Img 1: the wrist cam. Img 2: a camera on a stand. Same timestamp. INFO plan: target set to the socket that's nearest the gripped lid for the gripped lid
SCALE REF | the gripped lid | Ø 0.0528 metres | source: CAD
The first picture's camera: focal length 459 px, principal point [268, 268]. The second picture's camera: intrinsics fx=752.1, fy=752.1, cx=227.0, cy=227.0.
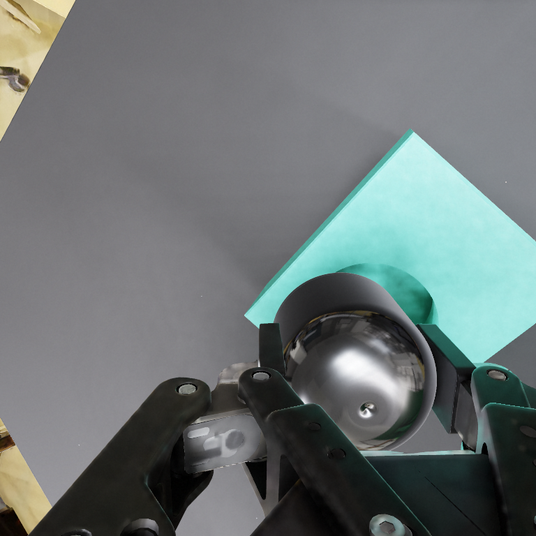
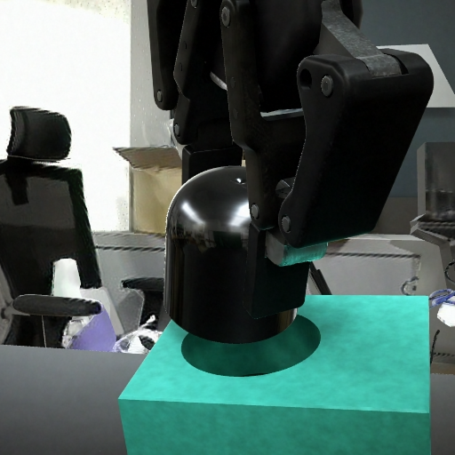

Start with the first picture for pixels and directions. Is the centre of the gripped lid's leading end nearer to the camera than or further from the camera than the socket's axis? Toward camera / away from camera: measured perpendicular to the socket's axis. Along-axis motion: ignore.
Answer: further
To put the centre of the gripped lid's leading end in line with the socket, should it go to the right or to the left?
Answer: right
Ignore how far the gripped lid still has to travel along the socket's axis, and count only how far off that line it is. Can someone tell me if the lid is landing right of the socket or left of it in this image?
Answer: It's landing left of it.
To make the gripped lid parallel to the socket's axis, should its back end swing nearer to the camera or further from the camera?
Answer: further
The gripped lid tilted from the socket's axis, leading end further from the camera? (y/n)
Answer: yes
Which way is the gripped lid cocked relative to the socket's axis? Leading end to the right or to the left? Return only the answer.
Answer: left
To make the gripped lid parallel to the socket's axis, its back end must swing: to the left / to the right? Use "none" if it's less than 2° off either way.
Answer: left
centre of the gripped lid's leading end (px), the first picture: [337, 335]
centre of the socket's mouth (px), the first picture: [371, 323]
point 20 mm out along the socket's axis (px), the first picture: [368, 346]
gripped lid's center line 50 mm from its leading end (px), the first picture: [365, 404]
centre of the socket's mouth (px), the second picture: [250, 340]
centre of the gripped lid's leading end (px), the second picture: [230, 299]
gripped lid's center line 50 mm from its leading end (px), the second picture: [239, 187]
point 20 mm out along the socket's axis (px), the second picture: [245, 292]
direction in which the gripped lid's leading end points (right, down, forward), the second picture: [-0.06, 0.85, 0.53]
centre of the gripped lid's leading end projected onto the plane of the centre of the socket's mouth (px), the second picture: [234, 328]
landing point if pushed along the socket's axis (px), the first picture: [340, 322]
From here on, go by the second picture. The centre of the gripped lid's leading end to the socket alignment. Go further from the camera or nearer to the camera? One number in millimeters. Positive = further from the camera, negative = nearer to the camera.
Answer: -11.3
